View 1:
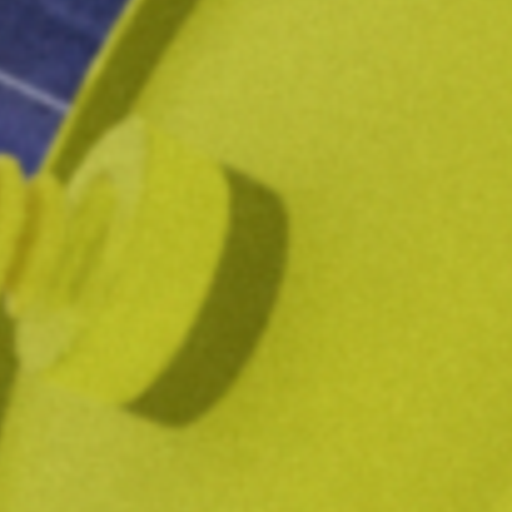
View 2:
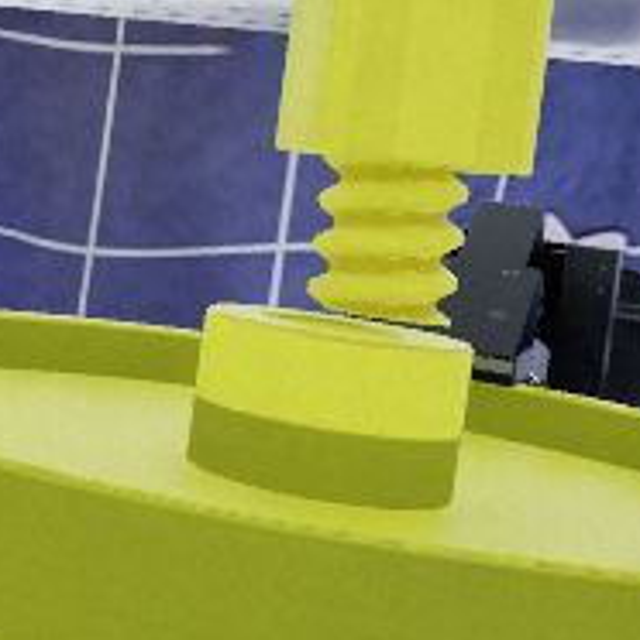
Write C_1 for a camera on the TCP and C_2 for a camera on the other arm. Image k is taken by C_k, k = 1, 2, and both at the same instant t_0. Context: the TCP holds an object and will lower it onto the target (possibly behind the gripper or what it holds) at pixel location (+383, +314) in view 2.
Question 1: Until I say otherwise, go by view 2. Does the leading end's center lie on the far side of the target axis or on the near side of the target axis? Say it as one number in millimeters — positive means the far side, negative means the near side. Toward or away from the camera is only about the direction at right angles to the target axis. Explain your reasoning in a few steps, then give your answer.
View 2: leading end at [338, 325], target at [383, 314]
View 1: leading end at [76, 245], target at [38, 259]
Let g be the gap along the axis, d the offset away from view 2's camera, and s the offset to the right in view 2
s ≈ -6.6 mm
In view 2 it looks 2.6 mm out along the axis: 1.0 g - 0.06 d = 2.6
In view 1 it looks -4.2 mm across the axis (down is positive): 0.46 d + 0.89 s = -4.2
Solving: g = 2.8 mm, d = 3.6 mm
Answer: +3.6
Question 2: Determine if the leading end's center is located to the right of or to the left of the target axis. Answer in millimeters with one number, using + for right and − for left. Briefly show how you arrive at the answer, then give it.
Leading end at [338, 325], target at [383, 314]
Gap along the axis ≈ 2.8 mm
Pushed straight on, it lands at [340, 307]
Its miss has a component of 43.6 px left
Scale that way ≈ 6.61 px/mm
Offset = 43.6 / 6.61 = 6.6 mm
Answer: -6.6
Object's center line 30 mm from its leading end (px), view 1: [242, 318]
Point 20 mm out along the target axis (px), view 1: [149, 308]
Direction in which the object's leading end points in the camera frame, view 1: [-0.84, -0.34, -0.42]
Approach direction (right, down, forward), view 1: [-0.83, -0.35, -0.43]
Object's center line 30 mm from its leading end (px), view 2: [311, 514]
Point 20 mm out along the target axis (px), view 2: [367, 443]
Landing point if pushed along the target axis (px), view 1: [60, 237]
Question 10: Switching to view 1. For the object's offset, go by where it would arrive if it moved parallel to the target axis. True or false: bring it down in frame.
True
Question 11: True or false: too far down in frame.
False
